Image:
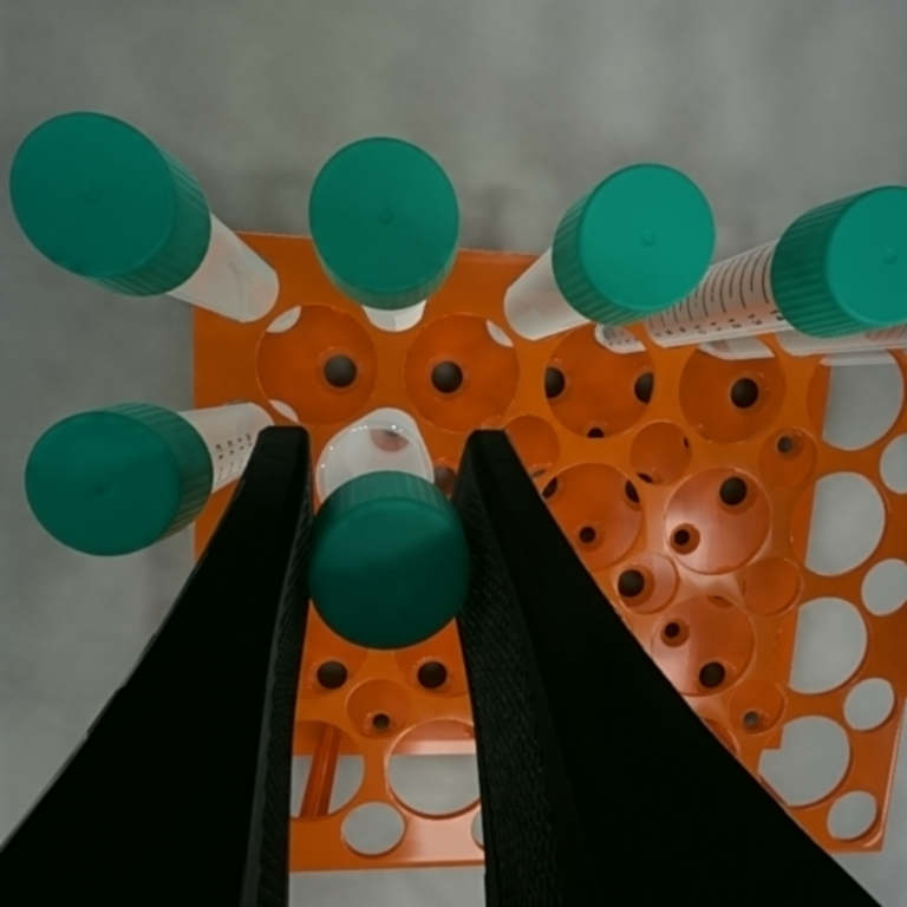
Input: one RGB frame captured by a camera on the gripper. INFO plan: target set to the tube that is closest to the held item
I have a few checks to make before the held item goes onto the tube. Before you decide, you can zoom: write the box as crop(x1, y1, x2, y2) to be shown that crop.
crop(140, 320, 580, 760)
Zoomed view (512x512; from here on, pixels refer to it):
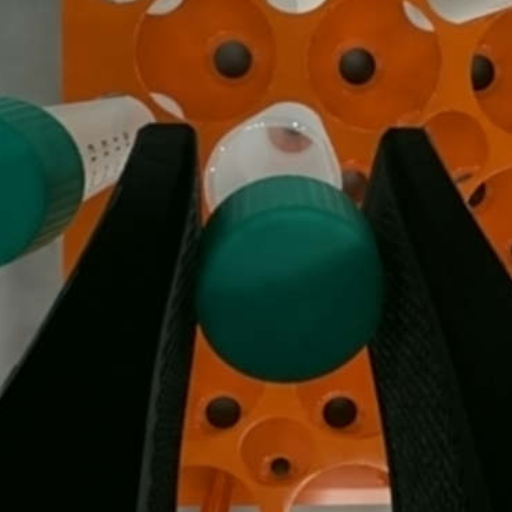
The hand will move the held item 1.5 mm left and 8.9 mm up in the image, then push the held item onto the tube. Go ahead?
Not yet. Tilt the held item's tail end 5° left and 5° up in the image, pivoting on its leading end. Then make that move, and guide it straight on.
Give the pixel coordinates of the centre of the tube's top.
(273, 184)
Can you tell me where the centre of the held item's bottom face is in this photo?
(287, 260)
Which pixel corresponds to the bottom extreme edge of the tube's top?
(275, 251)
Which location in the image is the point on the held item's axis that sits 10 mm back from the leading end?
(292, 294)
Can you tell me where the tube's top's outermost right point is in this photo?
(342, 183)
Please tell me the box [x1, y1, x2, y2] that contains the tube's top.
[203, 117, 341, 251]
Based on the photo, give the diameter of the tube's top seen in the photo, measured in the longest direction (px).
138
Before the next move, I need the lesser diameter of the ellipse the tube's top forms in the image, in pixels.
133
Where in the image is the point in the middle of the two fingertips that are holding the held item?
(285, 167)
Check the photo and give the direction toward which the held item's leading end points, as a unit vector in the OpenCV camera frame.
[-0.18, -0.20, 0.96]
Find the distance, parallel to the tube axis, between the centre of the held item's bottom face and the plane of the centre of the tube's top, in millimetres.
Can't tell exactly from nearly end-on: roughly 0 to 6 mm. A look from the side would settle it.
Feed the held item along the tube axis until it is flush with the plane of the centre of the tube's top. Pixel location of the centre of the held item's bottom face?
(287, 256)
